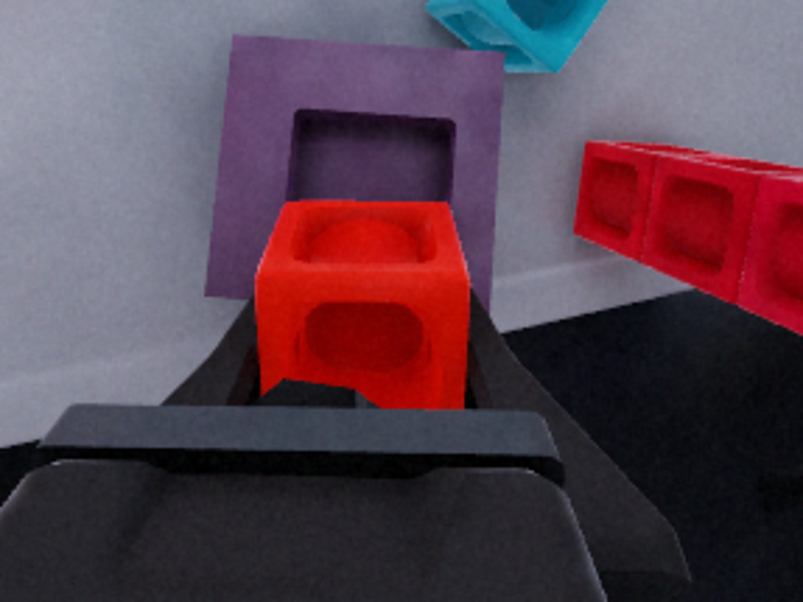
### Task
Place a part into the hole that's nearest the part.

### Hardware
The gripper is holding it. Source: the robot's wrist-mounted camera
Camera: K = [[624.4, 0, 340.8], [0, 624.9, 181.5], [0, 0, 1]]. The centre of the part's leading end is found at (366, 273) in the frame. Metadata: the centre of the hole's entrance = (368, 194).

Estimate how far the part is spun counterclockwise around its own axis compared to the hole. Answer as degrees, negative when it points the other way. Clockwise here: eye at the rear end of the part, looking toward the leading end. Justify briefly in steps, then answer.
Across its leading end, its midline runs from (287, 272) to (445, 274)
Matched to the hole, that would run from (287, 267) to (445, 279)
So it's rolled about 4° counterclockwise
Final answer: 4
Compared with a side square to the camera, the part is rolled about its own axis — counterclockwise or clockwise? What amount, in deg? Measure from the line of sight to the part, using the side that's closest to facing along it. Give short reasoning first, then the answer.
Across its leading end, its midline runs from (287, 272) to (445, 274)
Square to the camera, that would run from (287, 269) to (445, 277)
So it's rolled about 3° counterclockwise
Final answer: 3 degrees counterclockwise
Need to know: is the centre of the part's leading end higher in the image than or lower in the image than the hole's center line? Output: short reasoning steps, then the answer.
Leading end at (366, 273), hole at (368, 194)
Gap along the axis ≈ 9.7 mm
Pushed straight in, it lands at (366, 272)
Its miss has a component of 78.1 px toward the bottom of the picture
Scale that way ≈ 3.39 px/mm
Offset = 78.1 / 3.39 = 23.0 mm
Final answer: Lower
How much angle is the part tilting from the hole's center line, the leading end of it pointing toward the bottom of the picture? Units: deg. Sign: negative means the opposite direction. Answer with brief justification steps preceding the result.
Leading end at (366, 273)
30 mm back along its center line: (363, 333)
If it were straight, that would be at (364, 277)
The difference has a component of 56.9 px toward the bottom of the picture
At about 4.39 px/mm, that's 56.9 / 4.39 = 13.0 mm
Its rear end leans asin(13.0 / 30) = 26° that way, so its leading end points toward the top of the picture
Final answer: -26
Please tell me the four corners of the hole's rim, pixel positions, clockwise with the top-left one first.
(294, 107), (456, 119), (445, 285), (278, 270)
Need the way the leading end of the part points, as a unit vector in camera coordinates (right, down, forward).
[0.06, -0.33, 0.94]
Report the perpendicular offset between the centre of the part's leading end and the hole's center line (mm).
23.0
